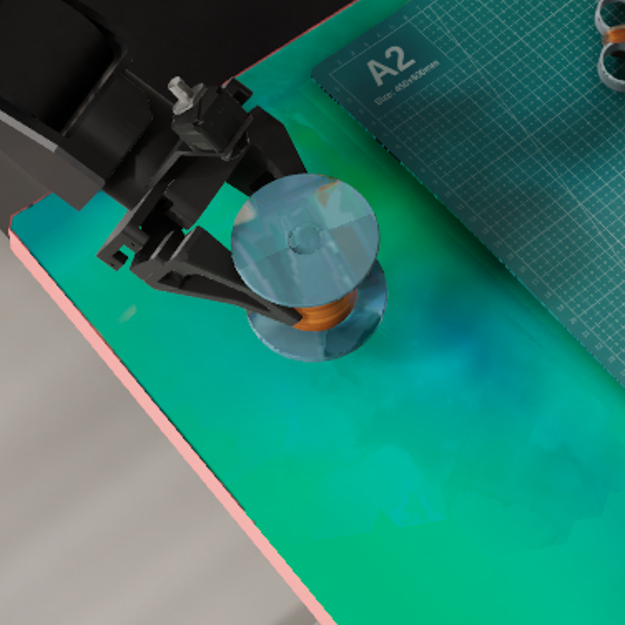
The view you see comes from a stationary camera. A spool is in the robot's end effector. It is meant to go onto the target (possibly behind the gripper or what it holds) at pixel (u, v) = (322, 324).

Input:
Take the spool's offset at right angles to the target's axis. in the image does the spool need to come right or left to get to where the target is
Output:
right
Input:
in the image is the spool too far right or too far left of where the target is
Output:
too far left
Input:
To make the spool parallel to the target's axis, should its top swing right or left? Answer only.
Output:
Right
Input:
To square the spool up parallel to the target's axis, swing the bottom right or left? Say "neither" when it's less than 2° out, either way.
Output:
Left
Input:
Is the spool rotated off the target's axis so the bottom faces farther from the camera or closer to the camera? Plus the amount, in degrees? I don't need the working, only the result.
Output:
1° farther
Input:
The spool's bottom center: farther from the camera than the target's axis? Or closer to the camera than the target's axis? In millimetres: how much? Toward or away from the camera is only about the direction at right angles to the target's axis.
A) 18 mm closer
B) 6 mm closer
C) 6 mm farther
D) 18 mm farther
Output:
B
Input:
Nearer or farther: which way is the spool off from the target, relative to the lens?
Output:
Nearer
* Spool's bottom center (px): x=316, y=298
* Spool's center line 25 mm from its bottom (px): x=312, y=276
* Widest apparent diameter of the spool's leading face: 143 px
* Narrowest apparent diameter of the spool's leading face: 128 px
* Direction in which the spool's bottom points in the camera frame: [0.01, 0.44, 0.90]
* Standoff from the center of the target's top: 43 mm
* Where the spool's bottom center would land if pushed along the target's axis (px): x=314, y=334
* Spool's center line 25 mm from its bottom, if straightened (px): x=317, y=275
